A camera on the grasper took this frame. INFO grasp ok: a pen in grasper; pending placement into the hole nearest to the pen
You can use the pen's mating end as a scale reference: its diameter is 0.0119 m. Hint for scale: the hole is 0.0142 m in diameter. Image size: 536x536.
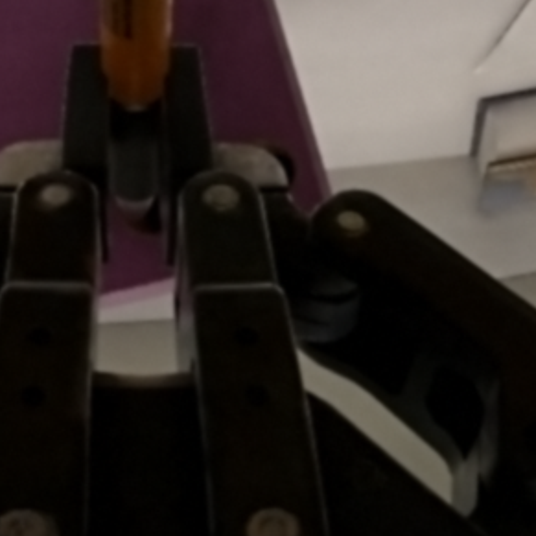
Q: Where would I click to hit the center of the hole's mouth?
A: (149, 203)
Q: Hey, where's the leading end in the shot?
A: (134, 214)
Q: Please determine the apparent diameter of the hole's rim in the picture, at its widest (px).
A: 62 px
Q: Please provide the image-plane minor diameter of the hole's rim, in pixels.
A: 60 px
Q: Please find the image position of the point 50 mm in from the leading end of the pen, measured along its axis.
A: (135, 91)
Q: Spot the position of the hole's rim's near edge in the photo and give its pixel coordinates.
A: (178, 213)
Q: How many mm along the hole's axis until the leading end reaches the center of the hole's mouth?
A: 4.1 mm
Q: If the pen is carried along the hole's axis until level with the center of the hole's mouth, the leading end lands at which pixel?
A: (139, 215)
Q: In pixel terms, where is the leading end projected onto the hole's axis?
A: (145, 201)
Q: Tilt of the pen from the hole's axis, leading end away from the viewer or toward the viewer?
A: Away
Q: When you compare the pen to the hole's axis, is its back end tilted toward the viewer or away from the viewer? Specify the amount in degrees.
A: Toward, 6 degrees
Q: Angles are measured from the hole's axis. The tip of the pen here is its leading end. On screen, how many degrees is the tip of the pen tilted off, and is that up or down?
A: 25°, down
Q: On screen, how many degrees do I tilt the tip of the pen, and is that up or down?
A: 25°, up
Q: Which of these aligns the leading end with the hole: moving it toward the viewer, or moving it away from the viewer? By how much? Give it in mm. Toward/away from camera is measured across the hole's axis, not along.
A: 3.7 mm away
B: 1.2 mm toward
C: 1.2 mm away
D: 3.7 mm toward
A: B
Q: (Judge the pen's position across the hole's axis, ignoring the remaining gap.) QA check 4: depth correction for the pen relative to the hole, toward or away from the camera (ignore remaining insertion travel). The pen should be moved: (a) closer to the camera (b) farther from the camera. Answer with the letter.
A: a
